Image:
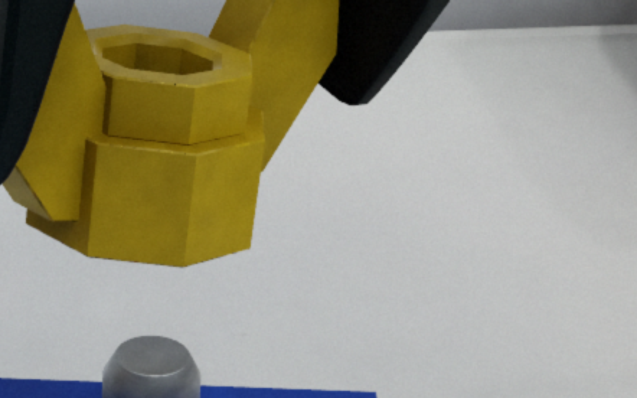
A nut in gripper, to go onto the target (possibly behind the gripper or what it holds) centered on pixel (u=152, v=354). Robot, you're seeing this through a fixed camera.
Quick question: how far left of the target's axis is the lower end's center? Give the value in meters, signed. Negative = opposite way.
0.0029
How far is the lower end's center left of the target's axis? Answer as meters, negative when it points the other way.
0.0029
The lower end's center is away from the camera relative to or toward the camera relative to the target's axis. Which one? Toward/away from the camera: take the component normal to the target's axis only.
away
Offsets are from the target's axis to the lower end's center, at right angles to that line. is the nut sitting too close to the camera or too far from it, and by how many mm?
too far from the camera, 1.4 mm
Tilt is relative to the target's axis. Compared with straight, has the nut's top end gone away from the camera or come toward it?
Away
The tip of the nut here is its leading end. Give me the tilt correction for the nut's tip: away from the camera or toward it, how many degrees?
Away from the camera, 7°
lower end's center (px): [140, 222]
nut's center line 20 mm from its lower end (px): [153, 98]
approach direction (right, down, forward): [-0.08, 0.84, 0.54]
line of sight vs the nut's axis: 68 deg
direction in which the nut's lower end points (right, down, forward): [-0.13, 0.90, 0.43]
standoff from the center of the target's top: 0.0234 m
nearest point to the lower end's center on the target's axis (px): [158, 227]
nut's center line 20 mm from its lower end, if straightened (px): [145, 104]
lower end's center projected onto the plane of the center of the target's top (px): [135, 349]
